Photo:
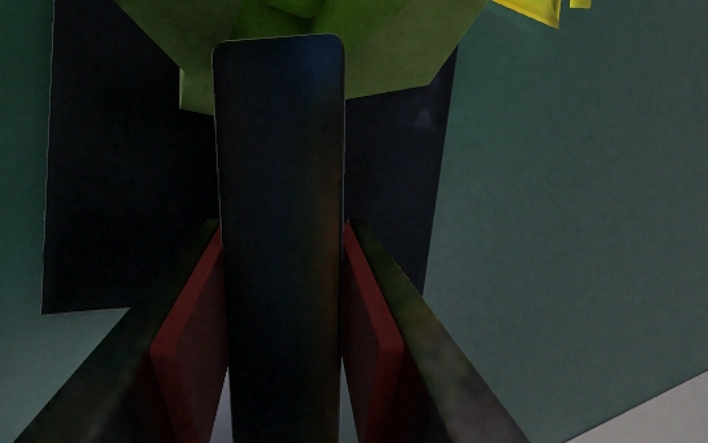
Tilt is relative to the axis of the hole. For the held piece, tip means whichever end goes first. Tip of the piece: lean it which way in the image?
Right
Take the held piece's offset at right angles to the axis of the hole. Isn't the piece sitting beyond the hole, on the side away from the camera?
Yes
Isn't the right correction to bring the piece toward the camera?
Yes
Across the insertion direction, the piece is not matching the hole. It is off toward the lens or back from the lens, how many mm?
Back from the lens, 4 mm.
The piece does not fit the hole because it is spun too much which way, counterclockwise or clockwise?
counterclockwise
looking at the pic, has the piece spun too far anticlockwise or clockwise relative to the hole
anticlockwise
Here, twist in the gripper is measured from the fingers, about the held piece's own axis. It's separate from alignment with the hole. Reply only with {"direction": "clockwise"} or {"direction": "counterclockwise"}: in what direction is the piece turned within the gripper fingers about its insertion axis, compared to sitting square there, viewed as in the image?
{"direction": "counterclockwise"}
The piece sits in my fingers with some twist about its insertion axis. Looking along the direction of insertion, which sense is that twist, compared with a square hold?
Counterclockwise
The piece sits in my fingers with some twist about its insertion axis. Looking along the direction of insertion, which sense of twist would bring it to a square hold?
Clockwise
